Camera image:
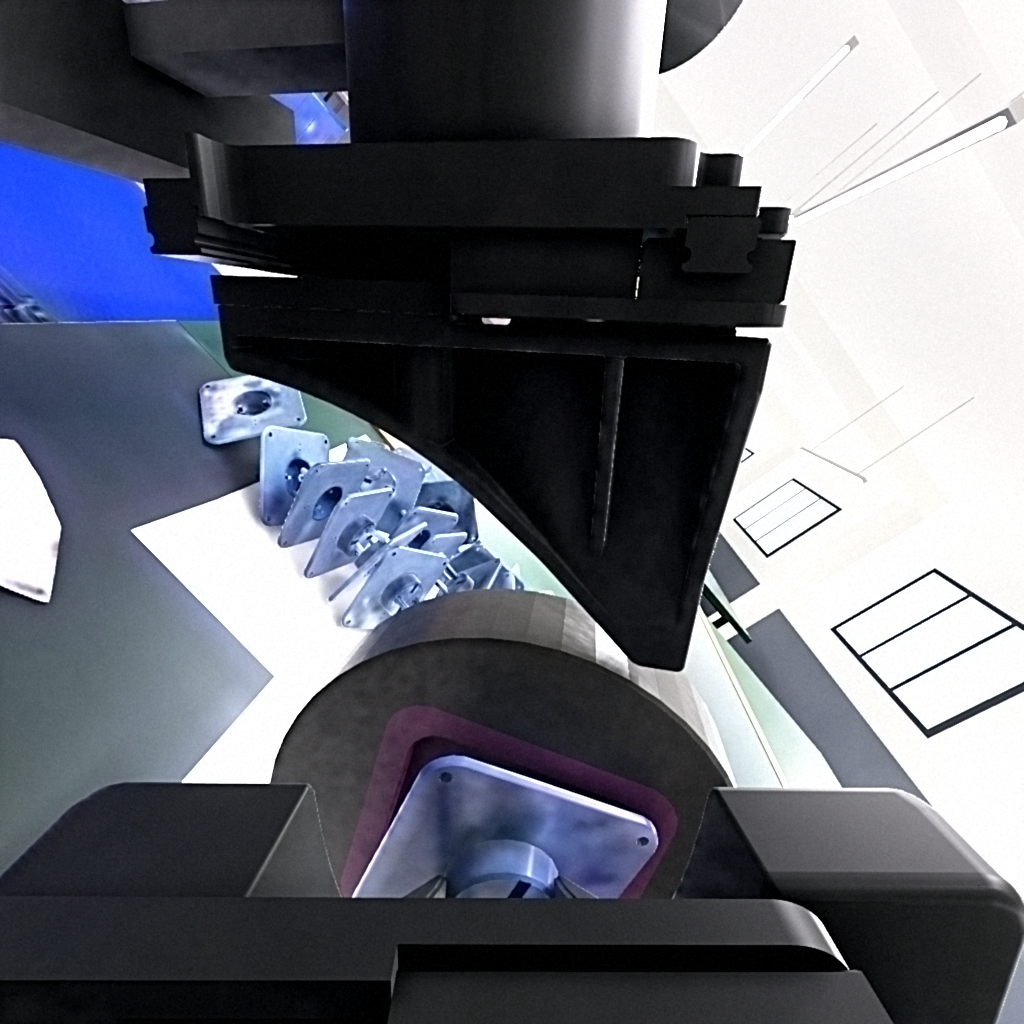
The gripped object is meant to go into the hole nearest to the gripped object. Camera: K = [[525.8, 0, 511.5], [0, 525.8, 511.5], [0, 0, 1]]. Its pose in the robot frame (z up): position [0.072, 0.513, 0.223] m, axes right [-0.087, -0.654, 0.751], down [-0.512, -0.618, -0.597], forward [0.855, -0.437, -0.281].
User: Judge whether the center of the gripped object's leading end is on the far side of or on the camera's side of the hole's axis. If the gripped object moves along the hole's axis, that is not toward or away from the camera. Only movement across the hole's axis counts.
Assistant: camera's side

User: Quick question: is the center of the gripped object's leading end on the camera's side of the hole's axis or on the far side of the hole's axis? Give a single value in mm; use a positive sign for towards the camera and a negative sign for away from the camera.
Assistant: 9

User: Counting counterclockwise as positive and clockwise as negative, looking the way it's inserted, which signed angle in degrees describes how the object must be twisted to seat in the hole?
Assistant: 8°

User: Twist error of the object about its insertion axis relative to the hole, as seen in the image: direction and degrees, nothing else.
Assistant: clockwise 8°

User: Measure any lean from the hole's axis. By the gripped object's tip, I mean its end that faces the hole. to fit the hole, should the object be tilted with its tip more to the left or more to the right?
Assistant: right

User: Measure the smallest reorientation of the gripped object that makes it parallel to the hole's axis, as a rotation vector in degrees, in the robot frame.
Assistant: [-1, -4, -10]

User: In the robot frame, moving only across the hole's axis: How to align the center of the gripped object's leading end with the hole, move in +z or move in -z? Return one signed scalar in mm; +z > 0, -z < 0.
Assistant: -8

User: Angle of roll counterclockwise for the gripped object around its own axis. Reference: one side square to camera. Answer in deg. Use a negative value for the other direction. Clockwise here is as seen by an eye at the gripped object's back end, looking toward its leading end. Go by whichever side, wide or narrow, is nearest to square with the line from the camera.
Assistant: -25

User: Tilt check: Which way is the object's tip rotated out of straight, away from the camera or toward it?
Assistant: The tip is rotated 4° toward the camera.

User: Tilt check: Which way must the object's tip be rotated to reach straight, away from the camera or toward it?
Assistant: The tip must be rotated 4° away from the camera.

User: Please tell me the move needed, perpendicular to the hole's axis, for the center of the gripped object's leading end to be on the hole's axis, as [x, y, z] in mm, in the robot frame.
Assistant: [-1.5, -4.1, -7.9]

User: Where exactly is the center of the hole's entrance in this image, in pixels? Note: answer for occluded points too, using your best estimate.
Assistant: [495, 858]

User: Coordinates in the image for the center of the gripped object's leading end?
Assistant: [501, 868]

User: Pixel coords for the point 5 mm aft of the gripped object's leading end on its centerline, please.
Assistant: [501, 887]

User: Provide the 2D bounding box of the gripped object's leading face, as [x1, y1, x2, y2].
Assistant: [343, 743, 668, 966]

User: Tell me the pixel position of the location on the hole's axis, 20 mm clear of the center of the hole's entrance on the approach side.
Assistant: [482, 929]

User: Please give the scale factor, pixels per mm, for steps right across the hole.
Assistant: 3.5

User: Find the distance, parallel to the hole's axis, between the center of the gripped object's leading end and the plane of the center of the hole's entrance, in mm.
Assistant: 10 mm

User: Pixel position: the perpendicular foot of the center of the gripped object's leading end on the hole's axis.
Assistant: [489, 890]

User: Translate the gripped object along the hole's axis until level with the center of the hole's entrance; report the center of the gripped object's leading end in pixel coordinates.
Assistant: [506, 836]

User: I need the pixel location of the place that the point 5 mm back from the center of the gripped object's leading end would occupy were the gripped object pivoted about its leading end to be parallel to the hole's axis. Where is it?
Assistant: [497, 885]
